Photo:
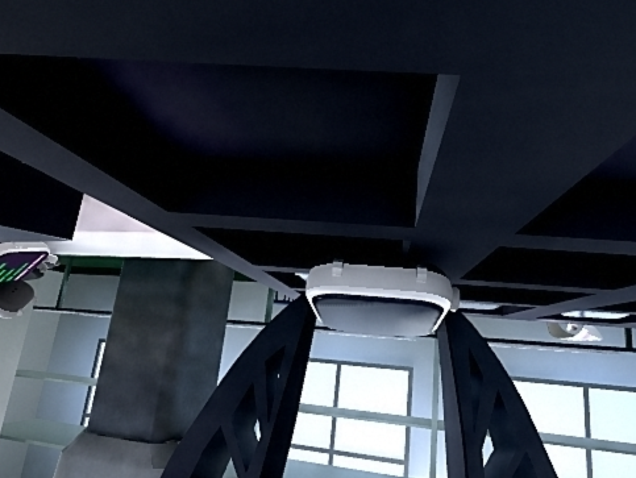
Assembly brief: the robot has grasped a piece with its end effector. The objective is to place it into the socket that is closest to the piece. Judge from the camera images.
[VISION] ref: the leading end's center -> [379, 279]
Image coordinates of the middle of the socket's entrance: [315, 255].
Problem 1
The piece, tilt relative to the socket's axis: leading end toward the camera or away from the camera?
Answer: Away
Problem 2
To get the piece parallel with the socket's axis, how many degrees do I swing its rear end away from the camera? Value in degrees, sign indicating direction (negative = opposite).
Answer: 10
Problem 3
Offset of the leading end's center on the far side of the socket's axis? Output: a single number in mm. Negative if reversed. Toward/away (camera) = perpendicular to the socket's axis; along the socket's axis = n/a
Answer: -3.8
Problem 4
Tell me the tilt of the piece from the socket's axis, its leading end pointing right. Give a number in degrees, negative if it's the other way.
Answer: 1
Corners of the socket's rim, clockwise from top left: [189, 225], [412, 240], [401, 275], [253, 265]
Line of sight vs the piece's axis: 72°
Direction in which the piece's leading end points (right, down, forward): [0.08, -0.91, 0.40]
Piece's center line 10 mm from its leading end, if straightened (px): [377, 314]
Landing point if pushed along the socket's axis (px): [381, 258]
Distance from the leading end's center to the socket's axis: 19.6 mm
